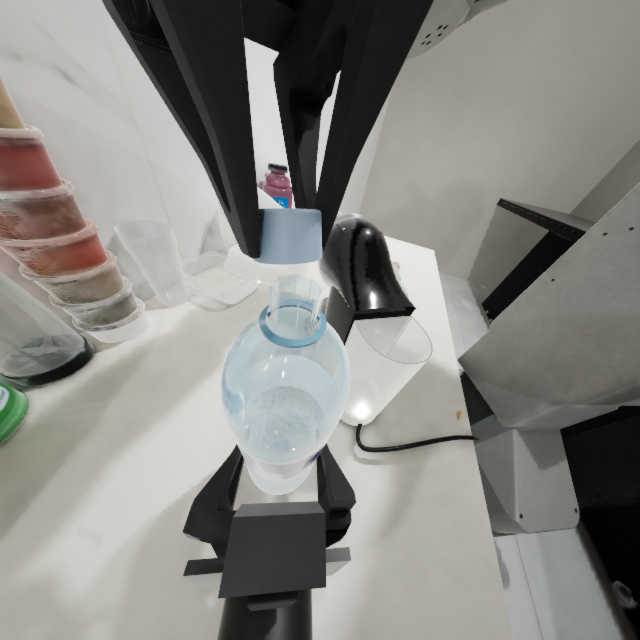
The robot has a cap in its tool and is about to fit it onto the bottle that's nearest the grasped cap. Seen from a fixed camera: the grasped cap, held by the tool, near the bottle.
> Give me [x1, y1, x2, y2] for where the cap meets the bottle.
[200, 160, 370, 330]
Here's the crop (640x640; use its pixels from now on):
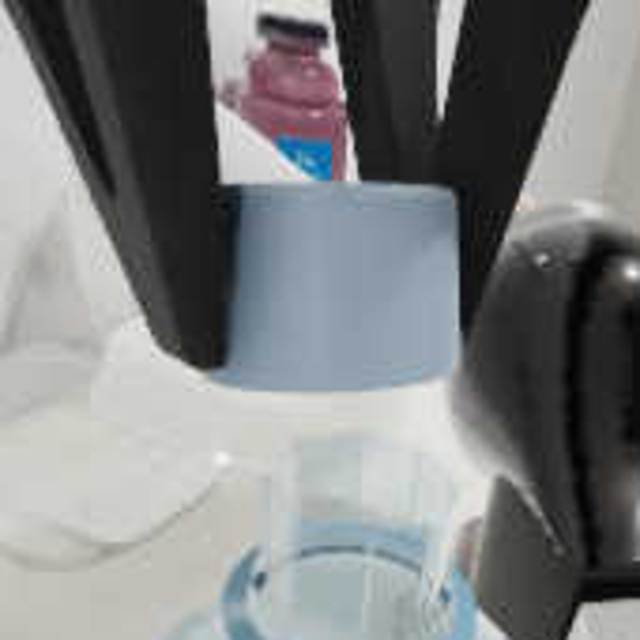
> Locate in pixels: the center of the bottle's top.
[364, 480]
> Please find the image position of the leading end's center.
[333, 366]
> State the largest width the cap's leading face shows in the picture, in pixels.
260
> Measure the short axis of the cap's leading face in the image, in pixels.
46
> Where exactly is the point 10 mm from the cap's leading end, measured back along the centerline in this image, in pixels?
[325, 268]
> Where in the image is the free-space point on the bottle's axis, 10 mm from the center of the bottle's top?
[371, 399]
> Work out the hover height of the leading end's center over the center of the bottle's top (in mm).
9.0
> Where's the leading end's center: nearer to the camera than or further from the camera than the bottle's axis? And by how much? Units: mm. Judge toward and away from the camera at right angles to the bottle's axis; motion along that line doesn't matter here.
8.6 mm further
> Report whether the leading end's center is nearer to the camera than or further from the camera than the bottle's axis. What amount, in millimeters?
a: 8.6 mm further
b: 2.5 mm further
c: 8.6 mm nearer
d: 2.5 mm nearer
a
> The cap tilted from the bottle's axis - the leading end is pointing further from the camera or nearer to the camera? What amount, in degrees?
15 deg nearer
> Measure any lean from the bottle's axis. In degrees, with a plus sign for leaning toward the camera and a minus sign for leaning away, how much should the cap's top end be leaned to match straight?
+15°
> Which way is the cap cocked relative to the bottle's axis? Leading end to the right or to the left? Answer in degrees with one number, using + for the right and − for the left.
8
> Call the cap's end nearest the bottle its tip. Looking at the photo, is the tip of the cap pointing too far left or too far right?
It's pointing too far right.
